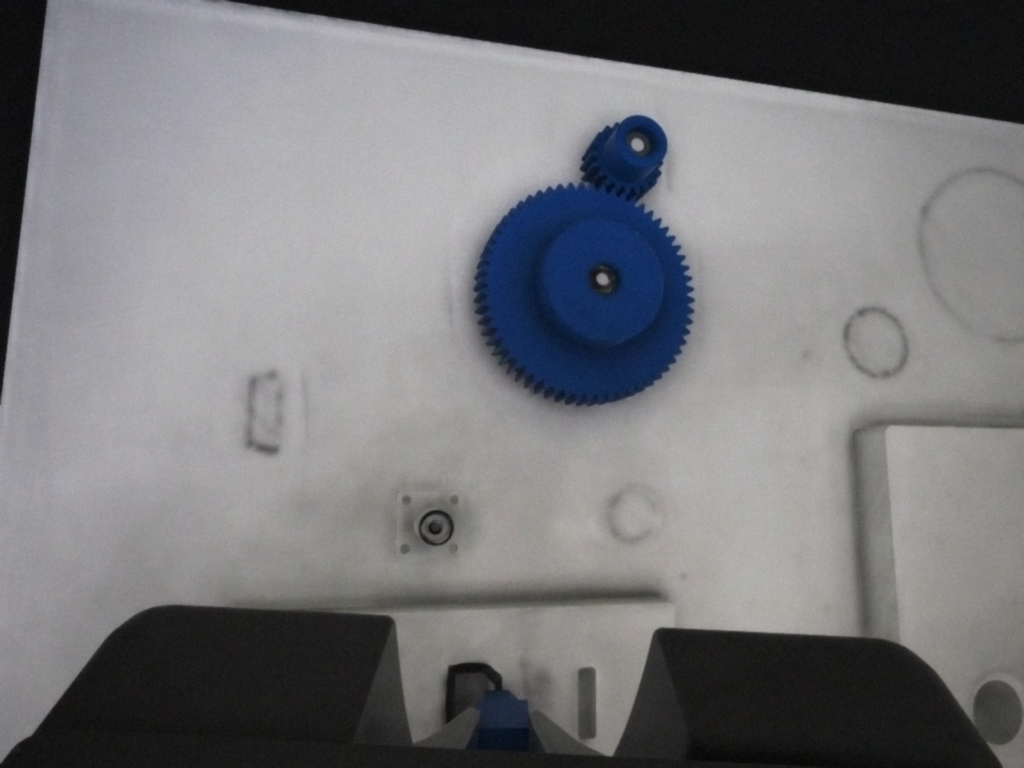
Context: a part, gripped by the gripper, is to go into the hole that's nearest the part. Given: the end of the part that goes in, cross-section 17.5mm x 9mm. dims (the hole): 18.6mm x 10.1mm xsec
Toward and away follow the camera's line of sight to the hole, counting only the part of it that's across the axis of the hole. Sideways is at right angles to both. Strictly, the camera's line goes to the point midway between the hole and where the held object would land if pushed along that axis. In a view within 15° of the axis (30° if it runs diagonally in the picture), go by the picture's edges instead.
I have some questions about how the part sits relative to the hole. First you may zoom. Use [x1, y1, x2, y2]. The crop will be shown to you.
[400, 598, 570, 768]
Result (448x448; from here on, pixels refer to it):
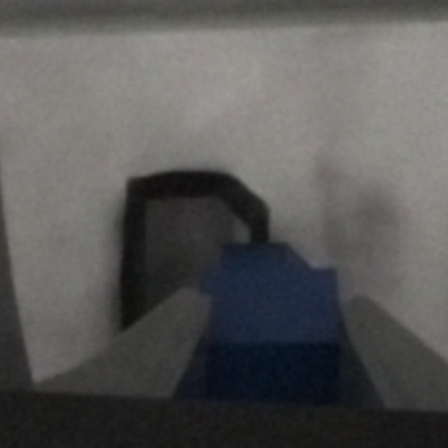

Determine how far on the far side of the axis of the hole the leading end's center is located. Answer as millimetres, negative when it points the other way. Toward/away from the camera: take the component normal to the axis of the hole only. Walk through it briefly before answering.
Leading end at (272, 340), hole at (197, 301)
Gap along the axis ≈ 2.5 mm
Pushed straight in, it lands at (266, 331)
Its miss has a component of 64.1 px away from the camera
Scale that way ≈ 10.8 px/mm
Offset = 64.1 / 10.8 = 5.9 mm
Answer: 5.9

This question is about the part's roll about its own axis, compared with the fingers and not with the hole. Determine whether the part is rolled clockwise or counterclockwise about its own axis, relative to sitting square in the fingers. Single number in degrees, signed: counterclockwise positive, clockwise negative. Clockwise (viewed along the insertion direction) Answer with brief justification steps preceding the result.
Across its leading end, its midline runs from (223, 341) to (321, 340)
Square in the fingers, that would run from (223, 338) to (320, 343)
So it's rolled about 3° counterclockwise
Answer: 3

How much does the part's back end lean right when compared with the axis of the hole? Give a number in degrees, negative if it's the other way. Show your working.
Leading end at (272, 340)
10 mm back along its center line: (270, 391)
If it were straight, that would be at (296, 381)
The difference has a component of 27.3 px left
At about 12.08 px/mm, that's 27.3 / 12.08 = 2.3 mm
Its back end leans asin(2.3 / 10) = 13° that way, so its leading end points right
Answer: -13

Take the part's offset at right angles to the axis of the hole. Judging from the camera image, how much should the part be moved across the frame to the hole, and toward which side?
4.1 mm toward the left

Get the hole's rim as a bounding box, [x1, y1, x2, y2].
[142, 196, 251, 412]
